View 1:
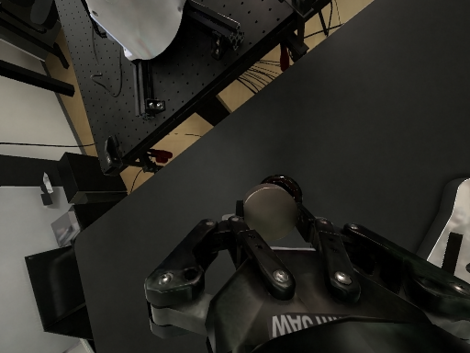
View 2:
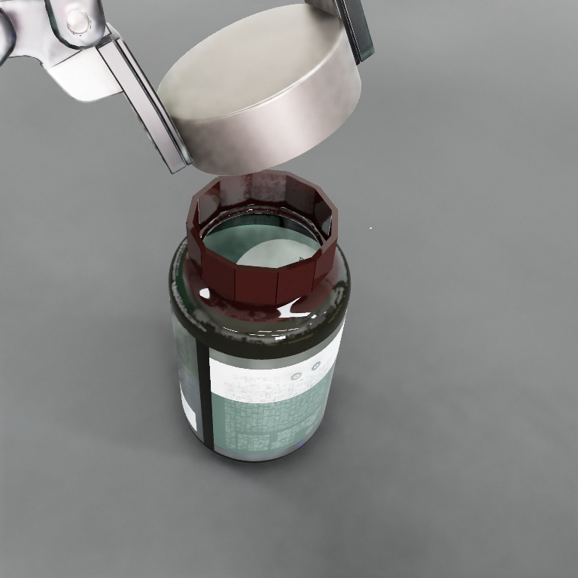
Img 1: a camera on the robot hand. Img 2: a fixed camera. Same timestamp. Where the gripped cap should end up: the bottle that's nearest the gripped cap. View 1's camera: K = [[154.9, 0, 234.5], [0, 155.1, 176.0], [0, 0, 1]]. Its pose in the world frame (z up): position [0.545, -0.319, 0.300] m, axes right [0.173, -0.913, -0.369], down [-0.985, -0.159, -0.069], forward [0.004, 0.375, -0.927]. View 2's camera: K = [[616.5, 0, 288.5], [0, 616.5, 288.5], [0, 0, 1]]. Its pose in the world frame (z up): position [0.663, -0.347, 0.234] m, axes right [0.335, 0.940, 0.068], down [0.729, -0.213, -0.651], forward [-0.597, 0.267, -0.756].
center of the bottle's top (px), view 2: [263, 216]
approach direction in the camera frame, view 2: [-0.07, 0.65, 0.76]
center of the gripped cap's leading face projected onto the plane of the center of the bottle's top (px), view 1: [270, 205]
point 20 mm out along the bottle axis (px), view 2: [266, 165]
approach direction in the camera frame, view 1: [0.37, 0.07, 0.93]
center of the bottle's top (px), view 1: [275, 198]
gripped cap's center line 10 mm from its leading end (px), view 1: [268, 211]
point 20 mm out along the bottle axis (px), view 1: [273, 199]
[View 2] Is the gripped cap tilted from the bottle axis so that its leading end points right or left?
right
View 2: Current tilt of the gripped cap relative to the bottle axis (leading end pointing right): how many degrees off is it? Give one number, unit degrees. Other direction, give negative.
25
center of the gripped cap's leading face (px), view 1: [266, 208]
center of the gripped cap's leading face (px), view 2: [270, 113]
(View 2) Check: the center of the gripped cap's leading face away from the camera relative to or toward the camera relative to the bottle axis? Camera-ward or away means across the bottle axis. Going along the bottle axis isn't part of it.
away
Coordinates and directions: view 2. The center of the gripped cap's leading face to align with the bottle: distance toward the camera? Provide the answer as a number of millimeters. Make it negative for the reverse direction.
10.8
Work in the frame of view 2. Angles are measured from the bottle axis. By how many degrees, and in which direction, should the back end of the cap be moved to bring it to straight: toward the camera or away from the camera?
3°, toward the camera
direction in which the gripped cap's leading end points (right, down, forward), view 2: [0.35, 0.64, 0.68]
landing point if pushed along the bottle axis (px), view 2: [266, 193]
